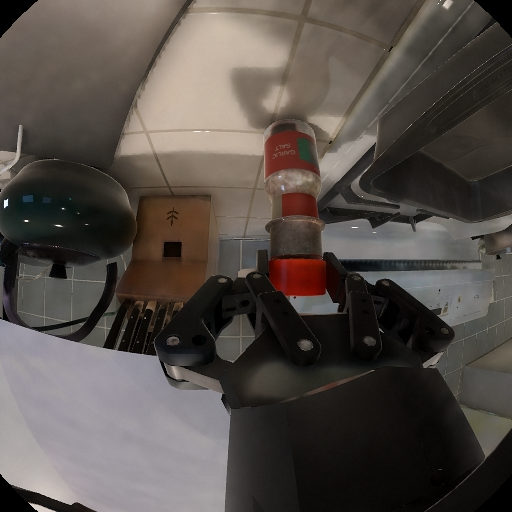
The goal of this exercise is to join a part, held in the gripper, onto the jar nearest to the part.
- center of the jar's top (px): (296, 258)
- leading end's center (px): (296, 261)
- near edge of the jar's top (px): (296, 253)
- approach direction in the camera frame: [0.00, -0.98, 0.19]
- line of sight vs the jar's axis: 80°
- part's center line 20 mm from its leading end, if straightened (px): (296, 289)
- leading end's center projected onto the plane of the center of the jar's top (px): (296, 259)
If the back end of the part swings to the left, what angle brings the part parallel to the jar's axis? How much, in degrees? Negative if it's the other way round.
-2
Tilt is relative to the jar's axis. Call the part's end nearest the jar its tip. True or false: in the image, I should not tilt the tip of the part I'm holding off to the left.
False
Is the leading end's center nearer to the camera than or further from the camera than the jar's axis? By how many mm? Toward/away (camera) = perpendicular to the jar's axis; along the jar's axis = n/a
Unclear from this view: somewhere between 12 mm nearer and 5 mm further. I'd look again from closer, or from another side.
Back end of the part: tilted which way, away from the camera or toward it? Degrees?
Away from the camera, 4°
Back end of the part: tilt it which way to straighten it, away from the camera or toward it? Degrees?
Toward the camera, 4°
